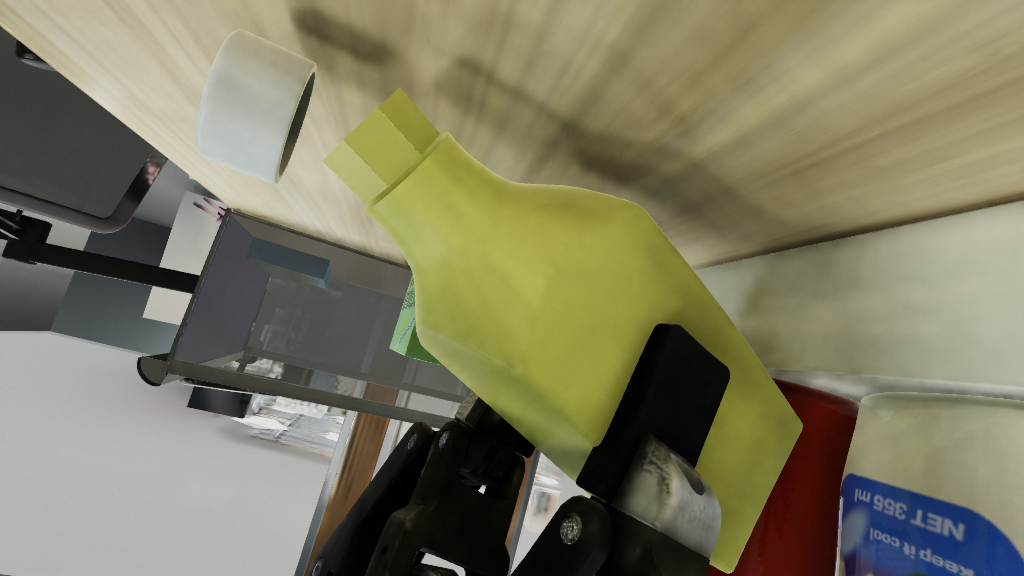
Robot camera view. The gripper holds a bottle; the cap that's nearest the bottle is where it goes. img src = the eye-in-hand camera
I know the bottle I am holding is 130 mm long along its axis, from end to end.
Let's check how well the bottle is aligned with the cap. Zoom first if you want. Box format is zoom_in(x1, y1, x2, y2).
zoom_in(230, 0, 710, 480)
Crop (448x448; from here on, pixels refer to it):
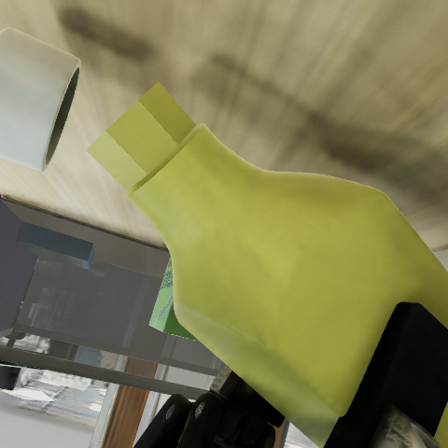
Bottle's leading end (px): (122, 115)
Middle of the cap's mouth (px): (61, 116)
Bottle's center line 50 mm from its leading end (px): (271, 272)
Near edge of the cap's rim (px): (55, 115)
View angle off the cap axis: 84°
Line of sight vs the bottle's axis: 88°
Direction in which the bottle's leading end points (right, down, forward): [-0.64, -0.67, -0.38]
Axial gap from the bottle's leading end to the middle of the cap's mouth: 11.9 mm
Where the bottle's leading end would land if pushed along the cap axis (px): (63, 90)
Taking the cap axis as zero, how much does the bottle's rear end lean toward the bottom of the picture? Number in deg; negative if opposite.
25
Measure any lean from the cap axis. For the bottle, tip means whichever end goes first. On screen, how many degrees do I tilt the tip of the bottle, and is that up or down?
25°, down
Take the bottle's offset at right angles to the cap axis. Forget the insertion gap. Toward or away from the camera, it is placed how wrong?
Too much toward the camera
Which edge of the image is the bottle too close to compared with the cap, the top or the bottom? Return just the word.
top
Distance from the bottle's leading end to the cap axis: 13.2 mm
